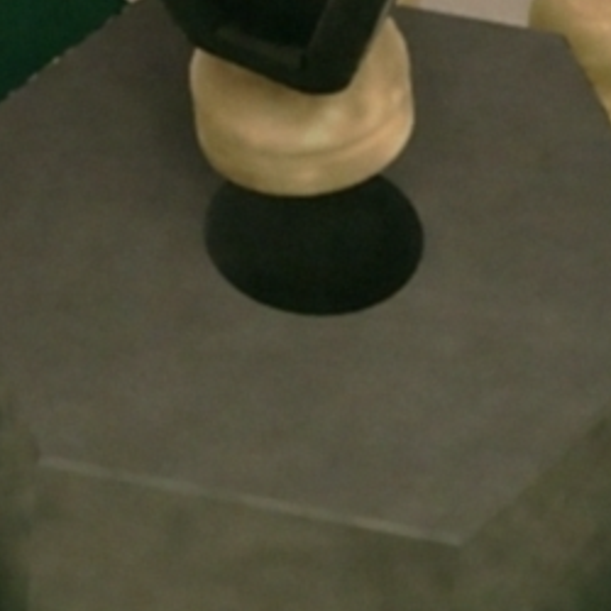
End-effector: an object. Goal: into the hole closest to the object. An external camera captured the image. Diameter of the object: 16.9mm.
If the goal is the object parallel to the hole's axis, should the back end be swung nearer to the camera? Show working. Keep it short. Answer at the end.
If it were straight, the object would be seen about 45° from end-on
It's seen about 48° from end-on
Its back end leans 48 - 45 = 3° further from the camera, so its leading end points nearer to the camera
So: Yes

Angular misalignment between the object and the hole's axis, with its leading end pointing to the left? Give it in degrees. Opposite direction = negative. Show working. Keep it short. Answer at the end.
Leading end at (305, 124)
10 mm back along its center line: (294, 28)
If it were straight, that would be at (315, 32)
The difference has a component of 21.3 px to the left
At about 13.03 px/mm, that's 21.3 / 13.03 = 1.6 mm
Its back end leans asin(1.6 / 10) = 9° that way, so its leading end points to the right
So: -9

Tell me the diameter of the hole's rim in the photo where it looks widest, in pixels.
222

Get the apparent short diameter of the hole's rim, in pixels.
161

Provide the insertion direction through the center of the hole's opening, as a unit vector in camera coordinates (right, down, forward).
[-0.05, 0.65, 0.76]

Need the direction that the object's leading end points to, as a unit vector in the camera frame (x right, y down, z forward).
[0.11, 0.68, 0.72]

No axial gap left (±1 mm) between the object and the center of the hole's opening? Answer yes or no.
No

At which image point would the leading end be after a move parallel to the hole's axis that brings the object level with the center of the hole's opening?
(293, 230)
